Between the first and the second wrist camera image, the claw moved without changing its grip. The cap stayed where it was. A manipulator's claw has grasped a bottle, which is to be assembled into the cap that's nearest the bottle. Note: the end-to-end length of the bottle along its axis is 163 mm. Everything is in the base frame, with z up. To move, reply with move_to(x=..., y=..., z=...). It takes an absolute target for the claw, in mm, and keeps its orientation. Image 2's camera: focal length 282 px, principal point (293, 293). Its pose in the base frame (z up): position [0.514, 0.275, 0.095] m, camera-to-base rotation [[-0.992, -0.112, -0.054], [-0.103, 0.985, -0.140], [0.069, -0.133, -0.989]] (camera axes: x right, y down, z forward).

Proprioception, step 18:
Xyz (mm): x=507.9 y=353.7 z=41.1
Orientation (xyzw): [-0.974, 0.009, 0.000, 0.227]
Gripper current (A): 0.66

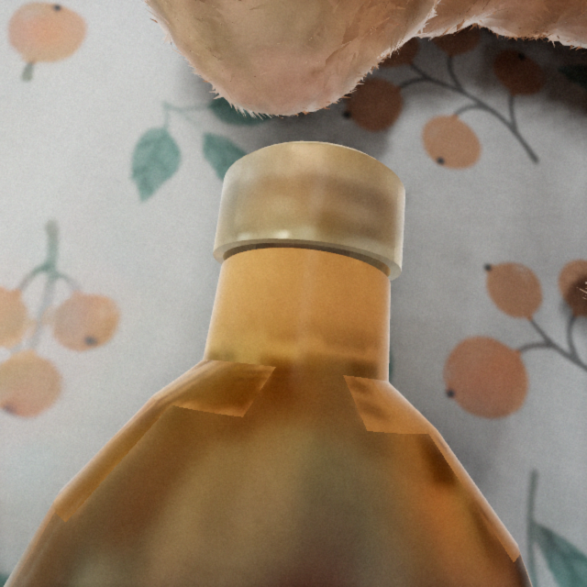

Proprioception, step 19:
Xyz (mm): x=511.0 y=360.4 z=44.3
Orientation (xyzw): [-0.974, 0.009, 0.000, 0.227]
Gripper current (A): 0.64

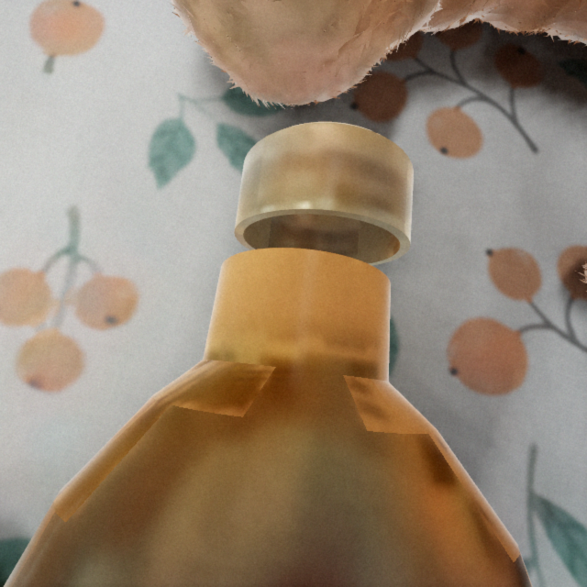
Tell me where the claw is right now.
x=511.0 y=360.4 z=44.3

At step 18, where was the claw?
x=507.9 y=353.7 z=41.1
